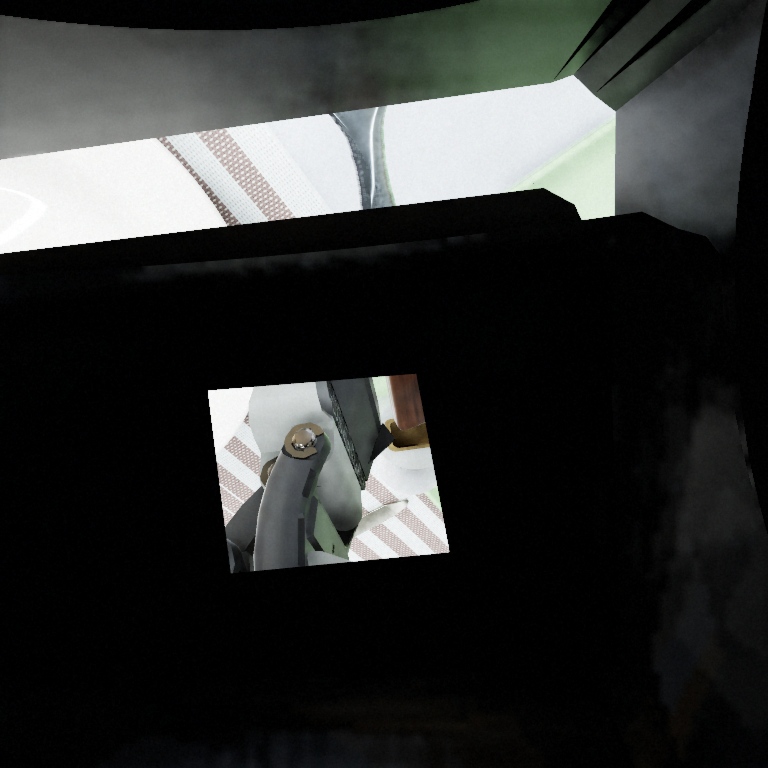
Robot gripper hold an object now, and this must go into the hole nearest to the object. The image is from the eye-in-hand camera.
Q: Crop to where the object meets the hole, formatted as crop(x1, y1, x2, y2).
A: crop(360, 360, 470, 470)
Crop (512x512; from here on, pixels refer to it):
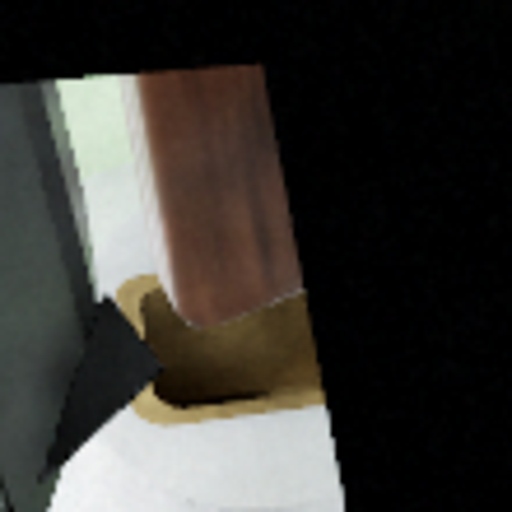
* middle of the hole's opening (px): (250, 336)
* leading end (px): (247, 275)
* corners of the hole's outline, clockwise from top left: (136, 289), (340, 262), (366, 384), (156, 413)
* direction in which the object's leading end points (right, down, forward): [0.13, 0.50, 0.86]
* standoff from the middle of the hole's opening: 8 mm
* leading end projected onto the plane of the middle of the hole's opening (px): (244, 310)
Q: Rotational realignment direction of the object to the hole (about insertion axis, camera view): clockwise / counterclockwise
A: clockwise
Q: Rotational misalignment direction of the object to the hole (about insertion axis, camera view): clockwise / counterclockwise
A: counterclockwise
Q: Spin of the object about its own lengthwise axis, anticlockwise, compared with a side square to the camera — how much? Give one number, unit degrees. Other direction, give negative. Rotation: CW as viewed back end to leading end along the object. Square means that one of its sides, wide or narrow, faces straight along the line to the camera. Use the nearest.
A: 15
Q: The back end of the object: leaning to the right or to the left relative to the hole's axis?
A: left
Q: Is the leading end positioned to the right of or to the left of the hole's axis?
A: left
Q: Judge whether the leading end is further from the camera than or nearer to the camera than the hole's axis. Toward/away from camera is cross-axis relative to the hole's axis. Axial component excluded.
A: further
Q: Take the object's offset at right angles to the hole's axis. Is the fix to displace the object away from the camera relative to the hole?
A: No
